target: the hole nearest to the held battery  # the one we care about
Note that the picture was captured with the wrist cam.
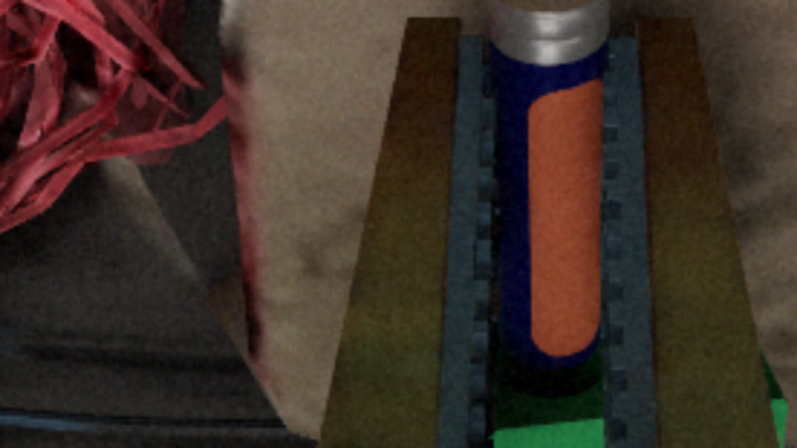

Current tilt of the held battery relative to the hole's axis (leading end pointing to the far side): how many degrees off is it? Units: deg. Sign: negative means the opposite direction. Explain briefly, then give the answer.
If it were straight, the held battery would be seen about 52° from end-on
It's seen about 42° from end-on
Its tail end leans 52 - 42 = 10° to the near side, so its leading end points to the far side
=> 10
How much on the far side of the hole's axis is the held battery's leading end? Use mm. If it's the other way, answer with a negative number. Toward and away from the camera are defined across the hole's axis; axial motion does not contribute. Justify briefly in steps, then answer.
Leading end at (550, 334), hole at (549, 361)
Gap along the axis ≈ 1.7 mm
Pushed straight in, it lands at (550, 348)
Its miss has a component of 12.9 px to the far side
Scale that way ≈ 6.37 px/mm
Offset = 12.9 / 6.37 = 2.0 mm
=> 2.0
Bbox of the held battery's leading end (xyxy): [498, 297, 603, 374]
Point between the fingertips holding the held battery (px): (549, 141)
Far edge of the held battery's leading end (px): (551, 297)
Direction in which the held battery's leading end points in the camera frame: [0.06, 0.73, 0.68]
